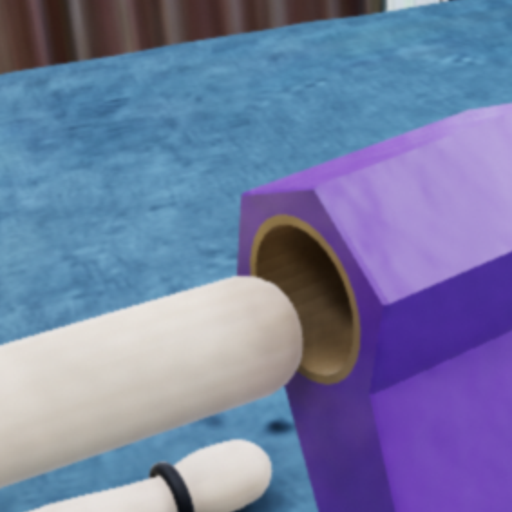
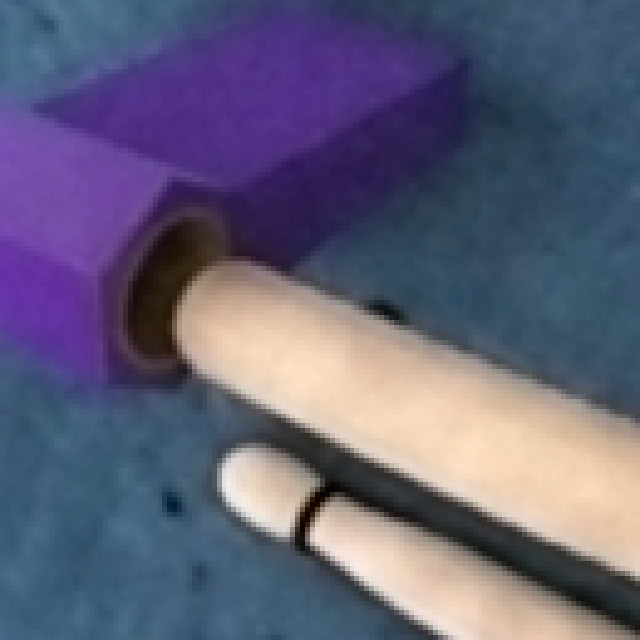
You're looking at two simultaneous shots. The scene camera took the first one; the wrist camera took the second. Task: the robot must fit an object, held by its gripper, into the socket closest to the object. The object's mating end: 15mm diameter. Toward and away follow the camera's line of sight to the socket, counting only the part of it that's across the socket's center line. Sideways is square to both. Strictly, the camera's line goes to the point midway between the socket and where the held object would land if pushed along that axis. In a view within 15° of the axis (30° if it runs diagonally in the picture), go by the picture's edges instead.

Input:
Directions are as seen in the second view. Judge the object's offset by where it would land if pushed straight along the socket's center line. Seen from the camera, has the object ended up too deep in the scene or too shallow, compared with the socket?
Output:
Too deep

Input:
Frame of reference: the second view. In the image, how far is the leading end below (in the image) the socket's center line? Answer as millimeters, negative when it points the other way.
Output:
+0.6

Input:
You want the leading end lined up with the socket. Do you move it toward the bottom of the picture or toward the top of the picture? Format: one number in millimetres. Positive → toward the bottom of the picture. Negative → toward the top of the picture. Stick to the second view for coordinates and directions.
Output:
-0.6

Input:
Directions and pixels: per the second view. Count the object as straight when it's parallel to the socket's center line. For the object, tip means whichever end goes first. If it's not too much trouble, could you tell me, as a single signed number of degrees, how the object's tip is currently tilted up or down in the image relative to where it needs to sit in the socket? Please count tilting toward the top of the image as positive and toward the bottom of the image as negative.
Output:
+2°

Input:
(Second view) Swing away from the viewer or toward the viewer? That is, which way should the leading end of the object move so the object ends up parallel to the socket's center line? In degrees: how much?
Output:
5° toward

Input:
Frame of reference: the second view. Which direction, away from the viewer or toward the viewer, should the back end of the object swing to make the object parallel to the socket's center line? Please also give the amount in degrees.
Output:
5° away
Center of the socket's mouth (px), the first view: (302, 301)
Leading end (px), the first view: (282, 326)
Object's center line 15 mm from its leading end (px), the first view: (179, 359)
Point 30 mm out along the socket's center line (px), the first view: (87, 390)
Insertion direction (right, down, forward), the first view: [0.86, -0.38, 0.35]
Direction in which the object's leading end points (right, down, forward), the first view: [0.87, -0.30, 0.40]
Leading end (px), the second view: (201, 306)
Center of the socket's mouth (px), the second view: (175, 289)
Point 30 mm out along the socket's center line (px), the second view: (382, 376)
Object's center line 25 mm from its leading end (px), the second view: (359, 380)
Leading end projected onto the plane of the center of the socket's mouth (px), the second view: (190, 301)
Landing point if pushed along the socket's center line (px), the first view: (293, 322)
